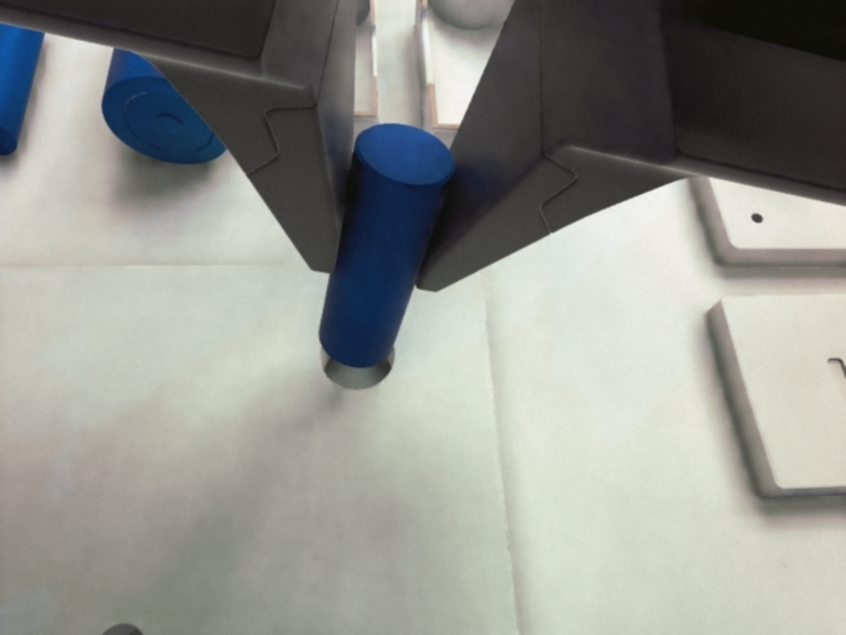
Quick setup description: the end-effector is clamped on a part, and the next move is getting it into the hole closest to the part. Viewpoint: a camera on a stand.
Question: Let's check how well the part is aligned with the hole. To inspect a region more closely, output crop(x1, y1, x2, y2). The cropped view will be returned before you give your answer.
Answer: crop(120, 120, 550, 550)
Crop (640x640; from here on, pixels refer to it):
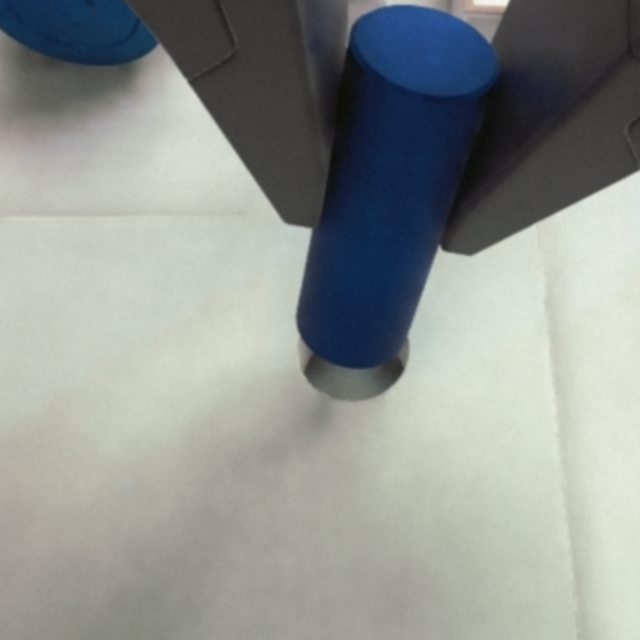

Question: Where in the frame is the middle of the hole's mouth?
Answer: (353, 348)

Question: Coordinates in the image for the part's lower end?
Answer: (351, 324)

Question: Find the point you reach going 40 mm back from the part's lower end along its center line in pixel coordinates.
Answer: (407, 113)

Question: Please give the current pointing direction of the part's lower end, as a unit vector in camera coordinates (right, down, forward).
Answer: [-0.23, 0.61, 0.76]

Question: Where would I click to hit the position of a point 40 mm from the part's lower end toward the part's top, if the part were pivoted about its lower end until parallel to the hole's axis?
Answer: (346, 164)

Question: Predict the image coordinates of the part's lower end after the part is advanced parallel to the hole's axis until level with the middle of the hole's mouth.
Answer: (353, 359)

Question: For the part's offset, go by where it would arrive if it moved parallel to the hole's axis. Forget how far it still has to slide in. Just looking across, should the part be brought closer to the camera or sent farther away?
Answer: farther away

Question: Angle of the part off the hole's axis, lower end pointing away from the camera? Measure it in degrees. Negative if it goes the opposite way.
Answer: -10.9

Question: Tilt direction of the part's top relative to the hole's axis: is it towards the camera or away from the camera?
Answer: away

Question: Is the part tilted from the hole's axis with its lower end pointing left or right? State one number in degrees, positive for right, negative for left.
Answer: -10.0
